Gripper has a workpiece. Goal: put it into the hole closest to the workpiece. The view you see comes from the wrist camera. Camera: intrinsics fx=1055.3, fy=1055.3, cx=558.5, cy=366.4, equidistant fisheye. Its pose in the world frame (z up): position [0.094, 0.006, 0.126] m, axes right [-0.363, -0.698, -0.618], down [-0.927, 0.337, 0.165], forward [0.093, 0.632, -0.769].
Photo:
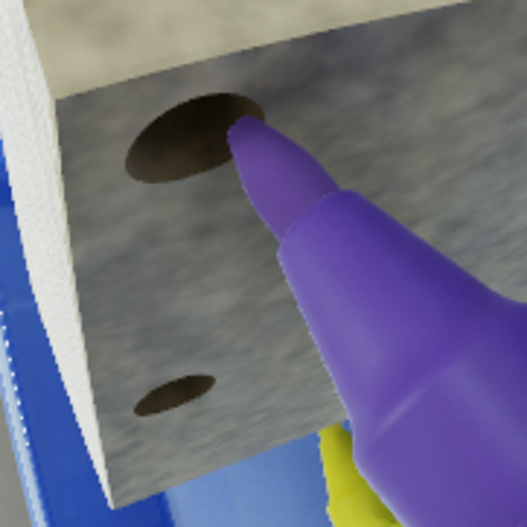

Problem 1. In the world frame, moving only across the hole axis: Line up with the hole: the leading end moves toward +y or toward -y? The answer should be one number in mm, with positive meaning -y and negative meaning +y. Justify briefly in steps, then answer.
Move to the right ≈ -2.5 mm, along [0.08, -0.63, -0.78]
Move away from the viewer ≈ 0.5 mm, along [-0.09, 0.77, -0.63]
y: -2.5 × -0.63 + 0.5 × 0.77 = 2.0 mm
Final answer: -2.0

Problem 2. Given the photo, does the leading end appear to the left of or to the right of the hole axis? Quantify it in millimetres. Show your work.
Leading end at (236, 120), hole at (195, 140)
Gap along the axis ≈ 0.2 mm
Pushed straight in, it lands at (234, 118)
Its miss has a component of 44.6 px to the right
Scale that way ≈ 17.54 px/mm
Offset = 44.6 / 17.54 = 2.5 mm
Final answer: right, 2.5 mm

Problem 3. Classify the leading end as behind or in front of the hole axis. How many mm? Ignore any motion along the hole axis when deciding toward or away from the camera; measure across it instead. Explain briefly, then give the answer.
Leading end at (236, 120), hole at (195, 140)
Gap along the axis ≈ 0.2 mm
Pushed straight in, it lands at (234, 118)
Its miss has a component of 4.6 px toward the viewer
Scale that way ≈ 8.49 px/mm
Offset = 4.6 / 8.49 = 0.5 mm
Final answer: in front, 0.5 mm

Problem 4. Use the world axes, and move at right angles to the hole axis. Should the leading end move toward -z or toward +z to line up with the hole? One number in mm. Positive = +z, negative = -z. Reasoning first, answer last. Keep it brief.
Move to the right ≈ -2.5 mm, along [0.08, -0.63, -0.78]
Move away from the viewer ≈ 0.5 mm, along [-0.09, 0.77, -0.63]
z: -2.5 × -0.78 + 0.5 × -0.63 = 1.6 mm
Final answer: +1.6

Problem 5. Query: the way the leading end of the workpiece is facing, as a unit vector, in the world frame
[0.95, 0.26, 0.20]

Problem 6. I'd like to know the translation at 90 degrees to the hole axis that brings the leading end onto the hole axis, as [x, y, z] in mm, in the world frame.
[-0.2, 2.0, 1.6]

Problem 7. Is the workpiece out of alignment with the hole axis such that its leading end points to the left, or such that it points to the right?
left

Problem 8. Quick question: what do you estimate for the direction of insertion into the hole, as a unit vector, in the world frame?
[0.99, 0.12, 0.00]
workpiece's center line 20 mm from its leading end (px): (457, 391)
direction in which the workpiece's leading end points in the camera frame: [-0.65, -0.76, 0.10]
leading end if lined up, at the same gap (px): (196, 142)
